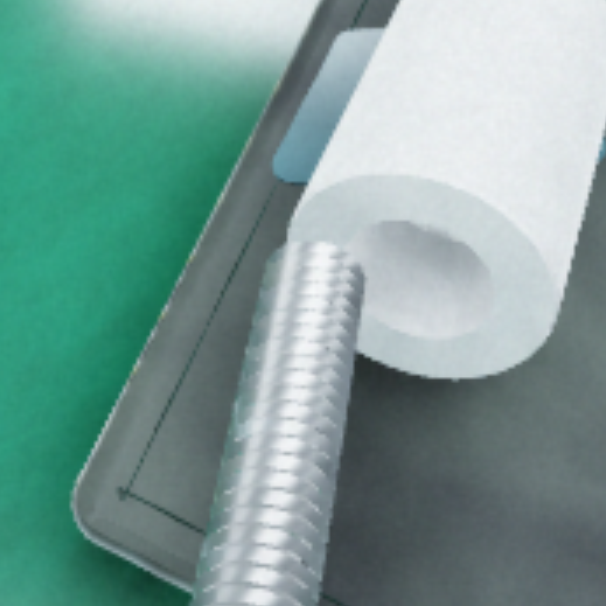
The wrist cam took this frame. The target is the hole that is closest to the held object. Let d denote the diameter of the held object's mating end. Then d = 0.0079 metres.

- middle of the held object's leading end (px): (315, 277)
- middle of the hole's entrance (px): (416, 281)
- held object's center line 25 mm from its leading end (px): (262, 559)
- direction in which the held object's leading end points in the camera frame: [0.18, -0.63, 0.75]
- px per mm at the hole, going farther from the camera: 8.2
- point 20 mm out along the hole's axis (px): (348, 464)
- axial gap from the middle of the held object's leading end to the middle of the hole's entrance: 9 mm
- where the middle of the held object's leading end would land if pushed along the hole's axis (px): (347, 207)

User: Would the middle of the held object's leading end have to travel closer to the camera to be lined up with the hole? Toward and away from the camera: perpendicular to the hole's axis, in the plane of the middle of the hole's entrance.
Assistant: no

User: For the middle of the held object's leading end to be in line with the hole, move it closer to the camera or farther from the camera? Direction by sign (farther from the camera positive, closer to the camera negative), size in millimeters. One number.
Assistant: 5

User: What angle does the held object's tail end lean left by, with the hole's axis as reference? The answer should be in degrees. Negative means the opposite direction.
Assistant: -10

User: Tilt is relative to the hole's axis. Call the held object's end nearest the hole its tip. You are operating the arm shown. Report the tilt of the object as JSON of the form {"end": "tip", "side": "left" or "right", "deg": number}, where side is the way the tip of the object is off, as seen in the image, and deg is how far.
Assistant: {"end": "tip", "side": "left", "deg": 10}
